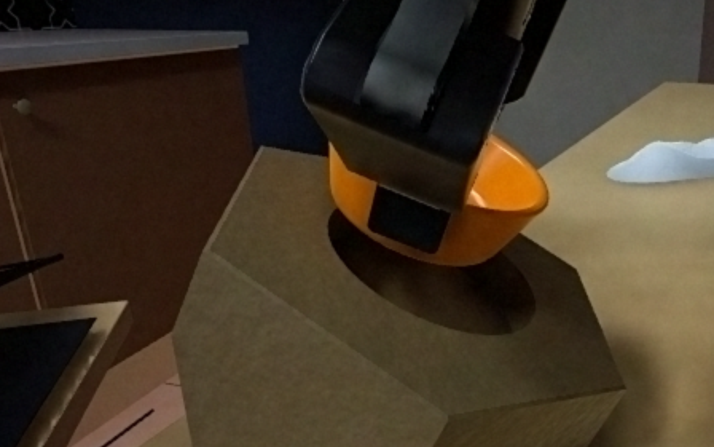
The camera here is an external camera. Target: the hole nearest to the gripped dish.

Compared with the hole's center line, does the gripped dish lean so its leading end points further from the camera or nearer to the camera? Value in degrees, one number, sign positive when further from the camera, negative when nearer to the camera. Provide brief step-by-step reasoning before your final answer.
Leading end at (416, 216)
10 mm back along its center line: (426, 192)
If it were straight, that would be at (428, 192)
The difference has a component of 0.6 px nearer to the camera
At about 1.07 px/mm, that's 0.6 / 1.07 = 0.6 mm
Its back end leans asin(0.6 / 10) = 3° that way, so its leading end points further from the camera
Answer: 3
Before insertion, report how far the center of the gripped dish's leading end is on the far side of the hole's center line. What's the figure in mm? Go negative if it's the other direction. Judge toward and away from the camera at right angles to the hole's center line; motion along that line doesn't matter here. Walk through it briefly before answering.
Leading end at (416, 216), hole at (437, 261)
Gap along the axis ≈ 3.2 mm
Pushed straight in, it lands at (412, 223)
Its miss has a component of 22.5 px further from the camera
Scale that way ≈ 1.27 px/mm
Offset = 22.5 / 1.27 = 17.7 mm
Answer: 17.7
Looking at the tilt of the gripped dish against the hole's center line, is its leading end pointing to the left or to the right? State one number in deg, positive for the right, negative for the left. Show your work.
Leading end at (416, 216)
10 mm back along its center line: (426, 192)
If it were straight, that would be at (428, 192)
The difference has a component of 1.1 px to the left
At about 2.95 px/mm, that's 1.1 / 2.95 = 0.4 mm
Its back end leans asin(0.4 / 10) = 2° that way, so its leading end points to the right
Answer: 2
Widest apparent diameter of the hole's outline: 227 px
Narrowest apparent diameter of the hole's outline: 101 px
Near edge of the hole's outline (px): (413, 315)
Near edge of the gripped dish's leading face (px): (394, 254)
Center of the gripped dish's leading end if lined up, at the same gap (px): (441, 253)
